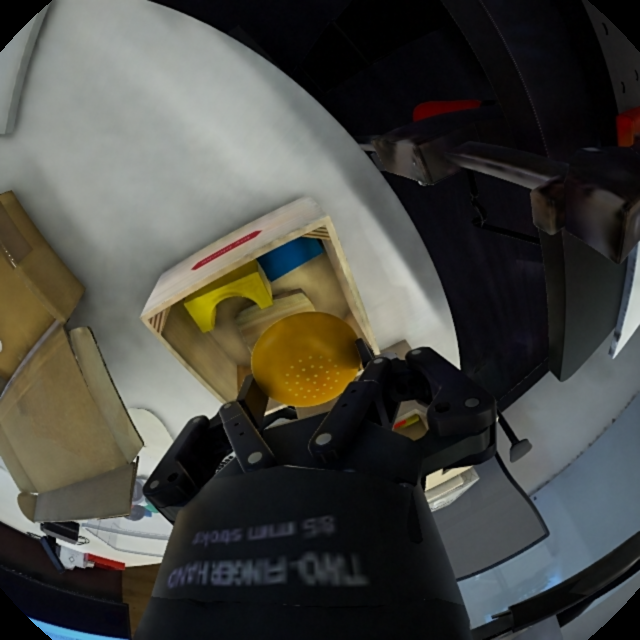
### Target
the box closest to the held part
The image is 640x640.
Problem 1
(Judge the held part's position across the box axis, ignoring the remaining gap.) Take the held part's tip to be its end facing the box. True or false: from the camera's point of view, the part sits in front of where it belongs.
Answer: False
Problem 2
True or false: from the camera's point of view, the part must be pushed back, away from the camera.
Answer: False
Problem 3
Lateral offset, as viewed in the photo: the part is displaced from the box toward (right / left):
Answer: Right
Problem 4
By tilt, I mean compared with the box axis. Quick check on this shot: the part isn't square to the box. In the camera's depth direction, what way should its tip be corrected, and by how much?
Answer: Toward the camera, 7°
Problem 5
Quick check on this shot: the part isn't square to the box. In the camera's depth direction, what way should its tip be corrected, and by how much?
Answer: Toward the camera, 7°
